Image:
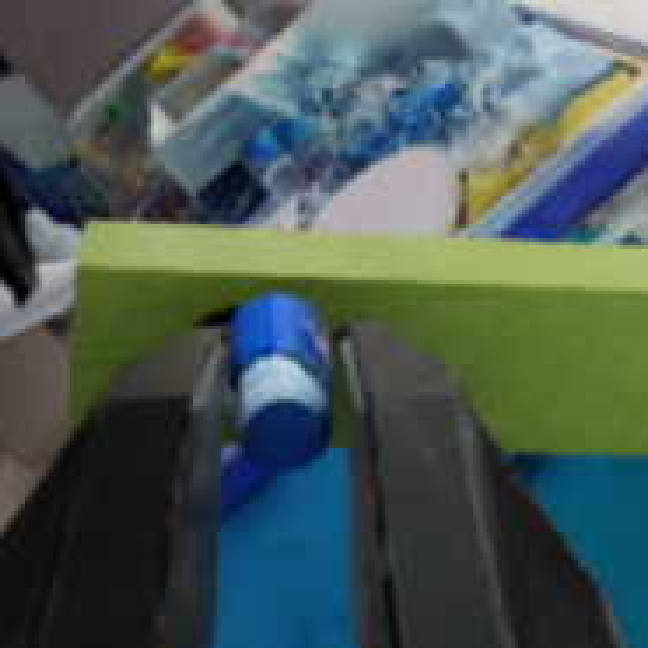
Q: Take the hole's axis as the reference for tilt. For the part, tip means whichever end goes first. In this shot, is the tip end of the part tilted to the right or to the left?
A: It's tilted to the right.
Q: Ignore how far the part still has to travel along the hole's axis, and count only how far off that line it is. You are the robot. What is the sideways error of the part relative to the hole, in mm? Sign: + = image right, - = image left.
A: +4.6 mm
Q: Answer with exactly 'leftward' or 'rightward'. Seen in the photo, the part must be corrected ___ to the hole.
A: leftward
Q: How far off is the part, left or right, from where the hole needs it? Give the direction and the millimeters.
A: 4.6 mm right
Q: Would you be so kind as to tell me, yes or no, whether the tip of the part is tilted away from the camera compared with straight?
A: No
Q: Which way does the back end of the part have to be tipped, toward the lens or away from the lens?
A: Toward the lens
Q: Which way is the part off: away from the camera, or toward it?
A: toward
